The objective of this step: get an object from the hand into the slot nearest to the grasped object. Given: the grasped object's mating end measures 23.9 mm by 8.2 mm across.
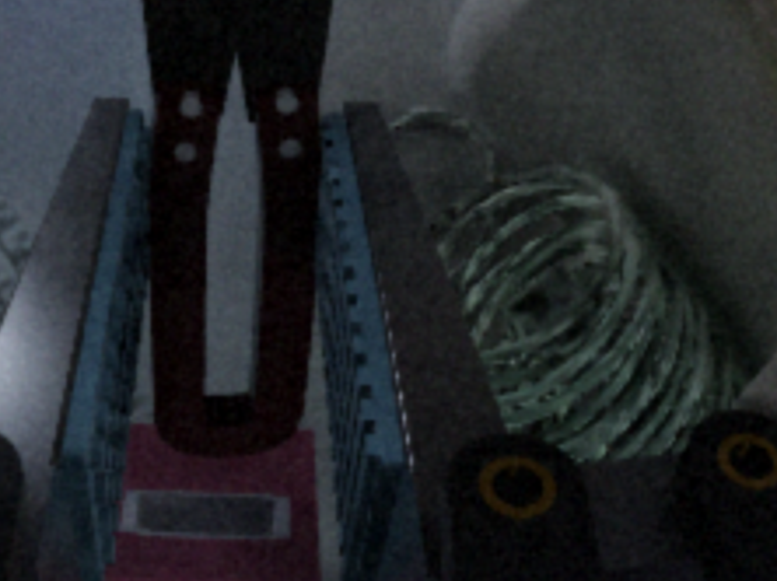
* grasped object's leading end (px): [226, 441]
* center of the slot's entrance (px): [205, 514]
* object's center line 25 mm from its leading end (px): [229, 333]
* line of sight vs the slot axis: 40°
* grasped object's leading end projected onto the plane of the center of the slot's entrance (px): [223, 515]
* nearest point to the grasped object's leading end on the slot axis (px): [206, 440]

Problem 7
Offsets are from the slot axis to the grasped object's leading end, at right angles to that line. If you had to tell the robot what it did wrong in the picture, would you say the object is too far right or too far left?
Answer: I'd say it's too far right.

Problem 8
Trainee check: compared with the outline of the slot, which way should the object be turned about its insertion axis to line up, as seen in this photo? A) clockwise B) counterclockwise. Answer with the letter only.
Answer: A

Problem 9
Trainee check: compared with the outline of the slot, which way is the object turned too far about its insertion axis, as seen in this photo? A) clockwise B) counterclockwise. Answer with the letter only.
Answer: B

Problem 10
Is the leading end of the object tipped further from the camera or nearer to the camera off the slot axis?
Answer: further

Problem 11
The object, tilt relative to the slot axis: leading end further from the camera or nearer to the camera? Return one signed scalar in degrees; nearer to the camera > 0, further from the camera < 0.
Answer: -3

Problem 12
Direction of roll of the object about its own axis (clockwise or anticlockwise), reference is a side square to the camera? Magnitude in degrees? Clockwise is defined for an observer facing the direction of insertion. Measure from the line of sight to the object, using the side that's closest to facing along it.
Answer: 6° anticlockwise

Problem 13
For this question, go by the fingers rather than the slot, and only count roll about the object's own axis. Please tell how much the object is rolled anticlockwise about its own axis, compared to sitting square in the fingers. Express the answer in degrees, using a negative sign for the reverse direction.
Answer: 6
